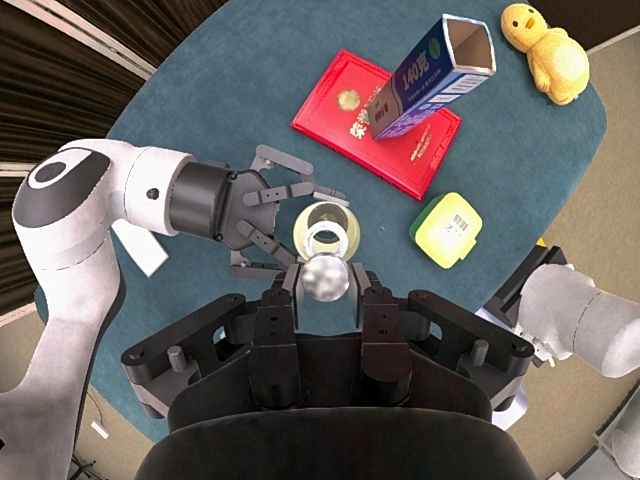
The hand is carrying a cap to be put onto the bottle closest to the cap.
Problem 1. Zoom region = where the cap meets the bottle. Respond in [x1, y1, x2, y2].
[290, 180, 420, 310]
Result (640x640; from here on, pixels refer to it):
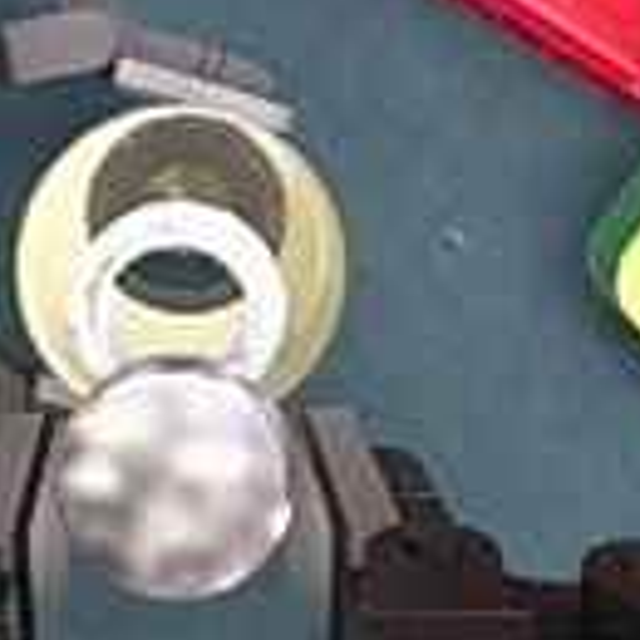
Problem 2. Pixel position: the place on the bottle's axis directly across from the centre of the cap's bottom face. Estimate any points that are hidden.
[174, 365]
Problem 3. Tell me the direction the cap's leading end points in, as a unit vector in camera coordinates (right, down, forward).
[0.02, 0.02, 1.00]
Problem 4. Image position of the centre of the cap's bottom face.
[177, 469]
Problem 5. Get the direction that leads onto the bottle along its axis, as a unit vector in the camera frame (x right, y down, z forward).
[0.03, -0.14, 0.99]
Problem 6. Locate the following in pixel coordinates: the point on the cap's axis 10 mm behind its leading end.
[177, 479]
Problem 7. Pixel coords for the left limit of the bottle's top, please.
[87, 321]
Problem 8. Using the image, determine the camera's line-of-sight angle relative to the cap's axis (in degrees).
6
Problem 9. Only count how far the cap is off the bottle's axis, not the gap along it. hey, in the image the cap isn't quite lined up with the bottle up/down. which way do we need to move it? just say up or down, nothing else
up
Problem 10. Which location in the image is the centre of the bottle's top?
[176, 321]
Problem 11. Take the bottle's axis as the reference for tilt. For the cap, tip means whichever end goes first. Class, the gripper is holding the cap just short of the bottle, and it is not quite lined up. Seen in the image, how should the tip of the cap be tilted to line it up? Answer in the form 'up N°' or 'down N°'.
up 9°
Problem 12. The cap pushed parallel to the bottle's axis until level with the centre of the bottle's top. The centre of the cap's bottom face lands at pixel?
[178, 409]
